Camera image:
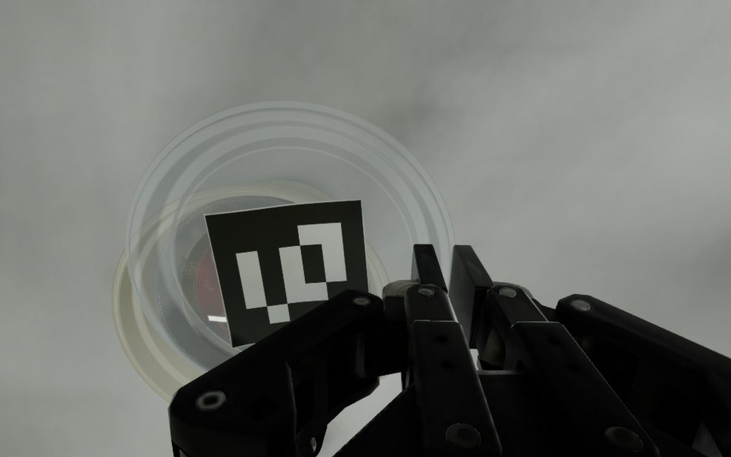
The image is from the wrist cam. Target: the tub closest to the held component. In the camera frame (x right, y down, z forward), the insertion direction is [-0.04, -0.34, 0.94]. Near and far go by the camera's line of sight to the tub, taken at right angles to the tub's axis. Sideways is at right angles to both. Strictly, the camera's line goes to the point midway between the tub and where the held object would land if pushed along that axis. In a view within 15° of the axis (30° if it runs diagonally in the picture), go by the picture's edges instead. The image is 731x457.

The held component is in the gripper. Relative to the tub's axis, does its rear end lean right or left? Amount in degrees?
Right, 1°

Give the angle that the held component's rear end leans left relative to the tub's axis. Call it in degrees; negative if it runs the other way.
-1

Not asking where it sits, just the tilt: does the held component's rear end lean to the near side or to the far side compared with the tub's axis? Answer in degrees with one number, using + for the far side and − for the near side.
+1

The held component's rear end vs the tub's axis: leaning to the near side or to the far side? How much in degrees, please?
Far side, 1°

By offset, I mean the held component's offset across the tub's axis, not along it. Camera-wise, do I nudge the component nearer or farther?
farther

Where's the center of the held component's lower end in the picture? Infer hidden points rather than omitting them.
(296, 261)

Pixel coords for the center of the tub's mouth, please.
(255, 322)

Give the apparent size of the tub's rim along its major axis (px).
271 px

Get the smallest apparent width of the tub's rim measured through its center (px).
231 px

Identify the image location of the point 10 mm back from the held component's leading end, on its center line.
(293, 273)

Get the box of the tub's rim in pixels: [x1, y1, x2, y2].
[119, 195, 387, 428]

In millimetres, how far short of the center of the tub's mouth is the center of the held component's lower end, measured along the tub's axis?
2.6 mm

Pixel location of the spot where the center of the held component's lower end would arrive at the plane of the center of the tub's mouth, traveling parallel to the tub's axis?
(297, 259)

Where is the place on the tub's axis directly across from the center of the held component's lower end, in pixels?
(254, 325)
